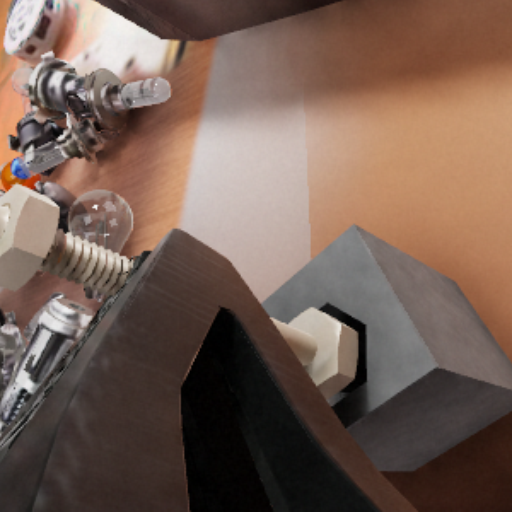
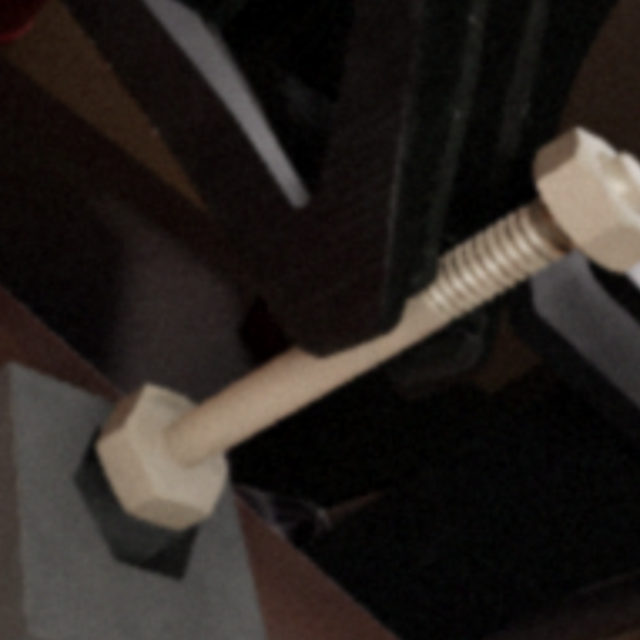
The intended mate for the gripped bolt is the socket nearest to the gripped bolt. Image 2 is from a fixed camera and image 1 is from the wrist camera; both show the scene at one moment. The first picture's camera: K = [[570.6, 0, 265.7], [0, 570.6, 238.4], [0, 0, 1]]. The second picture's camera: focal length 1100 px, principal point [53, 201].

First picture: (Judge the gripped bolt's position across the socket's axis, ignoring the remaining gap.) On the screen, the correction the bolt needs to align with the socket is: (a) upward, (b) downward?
(a) upward
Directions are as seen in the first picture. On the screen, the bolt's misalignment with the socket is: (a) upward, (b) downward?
(b) downward
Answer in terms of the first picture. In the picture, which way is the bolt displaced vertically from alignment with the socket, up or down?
Down
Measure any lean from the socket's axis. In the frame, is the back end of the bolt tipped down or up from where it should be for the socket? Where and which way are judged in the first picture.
up
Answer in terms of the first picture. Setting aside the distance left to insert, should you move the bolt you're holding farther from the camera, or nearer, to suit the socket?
Farther
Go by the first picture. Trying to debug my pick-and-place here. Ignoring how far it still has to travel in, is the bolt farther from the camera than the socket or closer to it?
Closer
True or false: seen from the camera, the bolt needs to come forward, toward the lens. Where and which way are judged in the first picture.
False
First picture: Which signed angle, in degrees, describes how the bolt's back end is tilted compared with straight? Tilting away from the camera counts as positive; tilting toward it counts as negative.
+4°
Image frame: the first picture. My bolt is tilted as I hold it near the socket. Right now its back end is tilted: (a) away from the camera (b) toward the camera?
a
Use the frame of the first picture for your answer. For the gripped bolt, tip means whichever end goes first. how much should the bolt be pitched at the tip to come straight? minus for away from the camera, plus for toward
-4°
